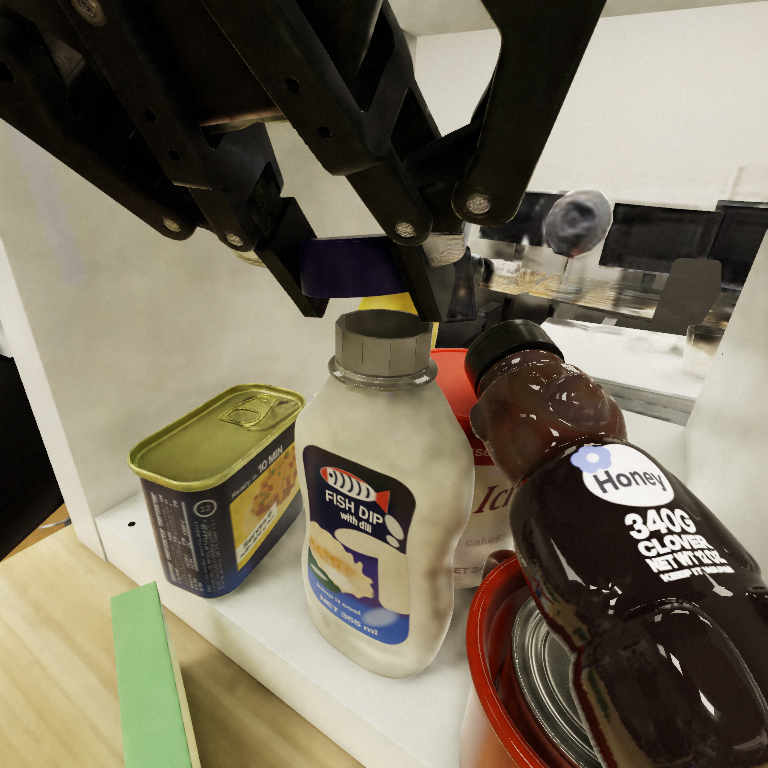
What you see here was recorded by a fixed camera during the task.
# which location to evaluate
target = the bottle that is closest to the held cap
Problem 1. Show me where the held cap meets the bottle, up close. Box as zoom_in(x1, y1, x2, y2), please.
zoom_in(200, 160, 430, 390)
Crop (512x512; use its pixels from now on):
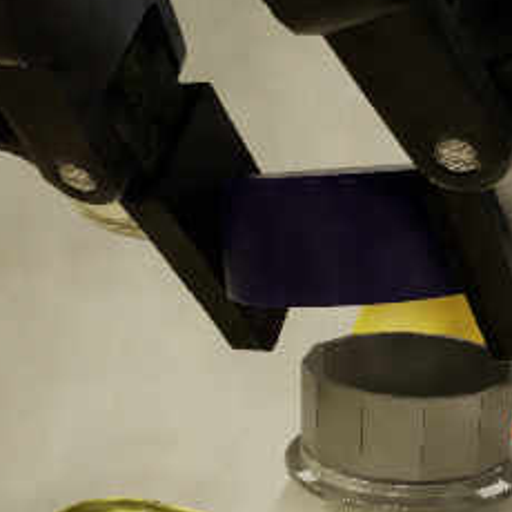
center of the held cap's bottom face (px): (366, 288)
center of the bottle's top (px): (412, 362)
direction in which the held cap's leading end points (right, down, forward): [0.05, 0.94, 0.34]
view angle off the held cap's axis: 82 degrees
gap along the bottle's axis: 13 mm
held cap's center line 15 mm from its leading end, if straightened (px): (369, 184)
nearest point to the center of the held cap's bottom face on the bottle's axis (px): (416, 282)
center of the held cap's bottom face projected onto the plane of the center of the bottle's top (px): (363, 370)

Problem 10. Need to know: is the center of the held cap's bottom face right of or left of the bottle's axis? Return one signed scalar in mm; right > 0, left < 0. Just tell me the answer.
-8

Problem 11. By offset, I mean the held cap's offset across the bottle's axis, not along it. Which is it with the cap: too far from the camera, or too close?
Too close to the camera, 5 mm.

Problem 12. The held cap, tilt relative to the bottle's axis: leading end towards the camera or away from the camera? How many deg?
towards, 6 degrees

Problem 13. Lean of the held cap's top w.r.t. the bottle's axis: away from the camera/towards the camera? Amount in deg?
away, 6 degrees

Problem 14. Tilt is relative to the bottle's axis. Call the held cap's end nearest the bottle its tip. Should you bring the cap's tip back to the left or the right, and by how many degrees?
The left, 6°

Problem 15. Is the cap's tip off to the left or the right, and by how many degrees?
The right, 6°
